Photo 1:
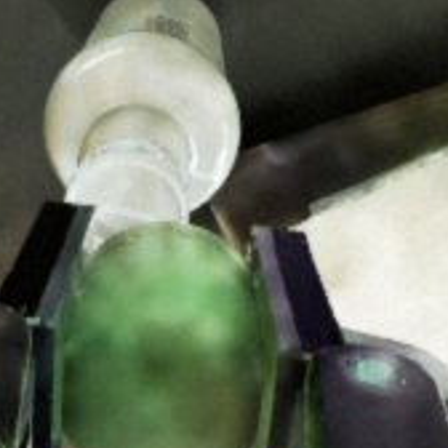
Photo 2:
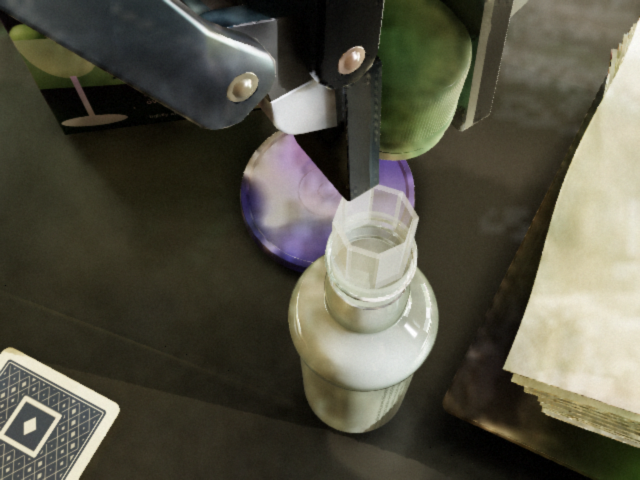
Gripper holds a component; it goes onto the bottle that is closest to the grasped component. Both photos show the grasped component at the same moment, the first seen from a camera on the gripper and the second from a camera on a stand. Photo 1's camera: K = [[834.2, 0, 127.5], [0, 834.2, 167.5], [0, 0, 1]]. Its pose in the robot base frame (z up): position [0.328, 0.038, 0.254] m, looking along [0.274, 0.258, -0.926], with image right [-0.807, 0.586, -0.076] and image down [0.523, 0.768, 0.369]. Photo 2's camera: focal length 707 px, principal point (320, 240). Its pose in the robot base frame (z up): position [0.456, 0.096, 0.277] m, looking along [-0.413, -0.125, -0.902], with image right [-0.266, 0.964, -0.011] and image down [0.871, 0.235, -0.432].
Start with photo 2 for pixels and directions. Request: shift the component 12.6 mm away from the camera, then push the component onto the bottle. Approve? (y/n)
No. That move goes the wrong way. Tilt the component's tail end 3° left and 4° away from the camera, pivoting on its leading end. Shift the component 12.6 mm towards the camera. Then push it straight on.
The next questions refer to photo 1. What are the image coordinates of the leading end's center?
(166, 298)
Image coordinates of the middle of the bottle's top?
(117, 258)
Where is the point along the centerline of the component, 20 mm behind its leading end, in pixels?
(158, 397)
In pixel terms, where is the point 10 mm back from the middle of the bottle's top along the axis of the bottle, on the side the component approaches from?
(111, 287)
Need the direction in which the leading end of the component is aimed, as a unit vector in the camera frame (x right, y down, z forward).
[0.09, -0.44, 0.89]
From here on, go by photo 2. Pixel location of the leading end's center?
(390, 109)
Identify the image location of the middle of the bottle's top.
(375, 220)
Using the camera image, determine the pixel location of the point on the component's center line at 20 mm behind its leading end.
(403, 51)
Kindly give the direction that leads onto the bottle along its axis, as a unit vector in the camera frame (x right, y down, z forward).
[0.01, 0.43, 0.90]
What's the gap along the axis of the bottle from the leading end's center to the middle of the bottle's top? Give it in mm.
27.3 mm
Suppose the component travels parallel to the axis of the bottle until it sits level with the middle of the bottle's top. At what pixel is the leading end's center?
(381, 175)
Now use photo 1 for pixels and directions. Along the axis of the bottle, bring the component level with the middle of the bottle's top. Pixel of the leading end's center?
(171, 215)
